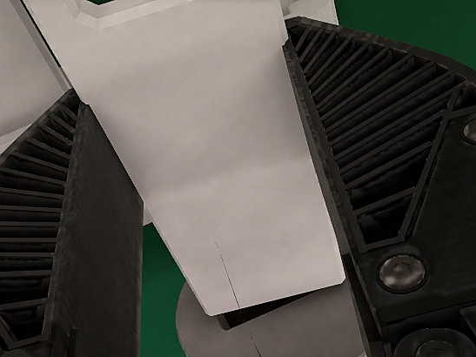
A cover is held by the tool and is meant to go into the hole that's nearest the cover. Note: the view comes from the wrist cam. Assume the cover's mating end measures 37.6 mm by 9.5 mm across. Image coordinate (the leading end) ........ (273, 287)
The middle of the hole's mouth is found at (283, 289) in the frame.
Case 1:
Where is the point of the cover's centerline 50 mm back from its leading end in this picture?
(219, 151)
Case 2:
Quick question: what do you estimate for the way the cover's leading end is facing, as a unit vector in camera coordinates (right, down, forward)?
[0.25, 0.60, 0.76]
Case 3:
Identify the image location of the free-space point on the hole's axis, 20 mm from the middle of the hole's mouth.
(263, 237)
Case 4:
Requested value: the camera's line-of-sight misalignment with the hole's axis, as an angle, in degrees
43°
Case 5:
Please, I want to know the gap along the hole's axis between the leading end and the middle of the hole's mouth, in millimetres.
2.9 mm
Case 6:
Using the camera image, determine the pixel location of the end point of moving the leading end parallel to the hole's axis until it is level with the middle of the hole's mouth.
(276, 294)
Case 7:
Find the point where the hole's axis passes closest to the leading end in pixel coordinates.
(280, 282)
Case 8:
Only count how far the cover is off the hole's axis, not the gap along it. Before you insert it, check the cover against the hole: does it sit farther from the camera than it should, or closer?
Closer
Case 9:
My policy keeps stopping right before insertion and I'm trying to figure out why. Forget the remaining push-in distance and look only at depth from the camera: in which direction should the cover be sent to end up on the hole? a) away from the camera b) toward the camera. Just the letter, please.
a
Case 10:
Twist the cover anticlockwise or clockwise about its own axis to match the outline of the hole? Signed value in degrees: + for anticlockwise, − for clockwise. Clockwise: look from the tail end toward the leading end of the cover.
12
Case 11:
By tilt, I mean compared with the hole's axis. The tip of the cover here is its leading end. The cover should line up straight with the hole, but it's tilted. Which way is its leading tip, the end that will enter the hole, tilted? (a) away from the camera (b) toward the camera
a
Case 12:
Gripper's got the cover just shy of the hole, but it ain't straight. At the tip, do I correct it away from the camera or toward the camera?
Toward
